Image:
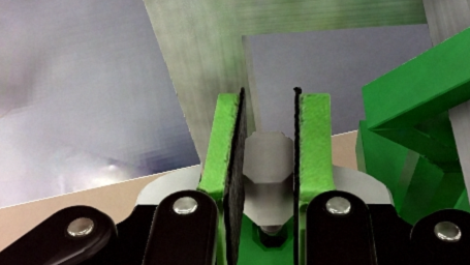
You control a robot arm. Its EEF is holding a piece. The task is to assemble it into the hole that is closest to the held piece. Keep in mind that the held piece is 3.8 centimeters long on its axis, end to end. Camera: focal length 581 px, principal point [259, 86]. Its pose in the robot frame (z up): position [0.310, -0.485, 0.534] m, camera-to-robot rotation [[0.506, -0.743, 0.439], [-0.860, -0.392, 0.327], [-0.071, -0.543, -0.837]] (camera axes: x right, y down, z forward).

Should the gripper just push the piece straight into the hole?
Not yet. Tilt the piece's top 3° to the left and 9° nearer to the camera, pivoting on its leading end. Then guide it straight in.
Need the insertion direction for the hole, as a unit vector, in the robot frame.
[0.00, 0.00, -1.00]
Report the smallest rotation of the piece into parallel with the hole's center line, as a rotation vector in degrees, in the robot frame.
[3, -9, 0]
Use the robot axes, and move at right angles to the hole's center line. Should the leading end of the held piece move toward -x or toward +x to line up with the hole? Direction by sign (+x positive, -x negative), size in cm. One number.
0.00
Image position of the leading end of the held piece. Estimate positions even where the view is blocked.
[271, 230]
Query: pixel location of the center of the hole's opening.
[272, 231]
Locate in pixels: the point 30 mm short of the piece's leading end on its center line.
[268, 173]
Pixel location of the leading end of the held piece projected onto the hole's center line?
[272, 230]
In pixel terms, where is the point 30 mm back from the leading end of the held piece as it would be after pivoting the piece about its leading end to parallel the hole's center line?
[265, 190]
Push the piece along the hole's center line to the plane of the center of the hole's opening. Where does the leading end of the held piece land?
[271, 231]
